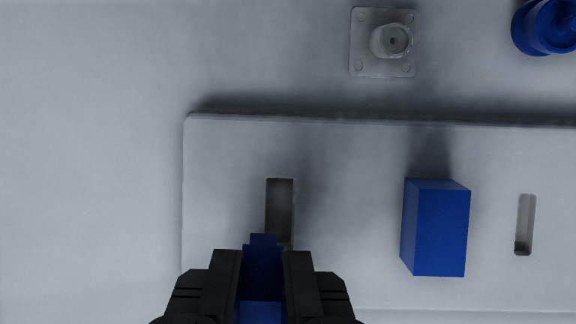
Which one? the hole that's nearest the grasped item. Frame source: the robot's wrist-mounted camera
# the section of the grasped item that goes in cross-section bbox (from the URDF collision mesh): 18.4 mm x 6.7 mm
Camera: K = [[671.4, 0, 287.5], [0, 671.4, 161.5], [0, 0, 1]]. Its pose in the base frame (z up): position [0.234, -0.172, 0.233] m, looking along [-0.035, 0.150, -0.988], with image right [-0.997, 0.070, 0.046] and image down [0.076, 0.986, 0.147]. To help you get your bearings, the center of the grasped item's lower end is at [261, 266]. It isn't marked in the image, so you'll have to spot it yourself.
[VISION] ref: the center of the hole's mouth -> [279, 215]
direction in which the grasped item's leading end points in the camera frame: [-0.02, -0.31, 0.95]
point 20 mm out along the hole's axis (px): [282, 235]
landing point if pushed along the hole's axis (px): [261, 263]
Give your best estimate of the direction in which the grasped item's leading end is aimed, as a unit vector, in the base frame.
[-0.04, -0.17, -0.98]
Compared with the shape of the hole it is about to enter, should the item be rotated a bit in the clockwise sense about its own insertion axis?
No
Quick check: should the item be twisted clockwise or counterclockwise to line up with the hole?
counterclockwise
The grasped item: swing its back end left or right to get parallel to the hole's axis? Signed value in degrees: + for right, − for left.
+2
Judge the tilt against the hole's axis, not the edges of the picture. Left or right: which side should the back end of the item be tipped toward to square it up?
Right
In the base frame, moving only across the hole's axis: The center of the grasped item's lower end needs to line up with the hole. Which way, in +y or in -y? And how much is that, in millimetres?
-y, 12.2 mm
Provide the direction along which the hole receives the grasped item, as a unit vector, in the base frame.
[0.00, 0.00, -1.00]
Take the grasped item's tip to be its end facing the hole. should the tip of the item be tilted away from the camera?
yes
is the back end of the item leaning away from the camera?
yes
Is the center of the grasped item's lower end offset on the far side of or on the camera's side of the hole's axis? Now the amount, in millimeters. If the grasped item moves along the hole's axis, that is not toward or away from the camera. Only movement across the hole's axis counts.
far side, 12.2 mm
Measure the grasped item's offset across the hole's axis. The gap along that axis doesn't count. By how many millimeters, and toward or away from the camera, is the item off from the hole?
12.2 mm away from the camera.
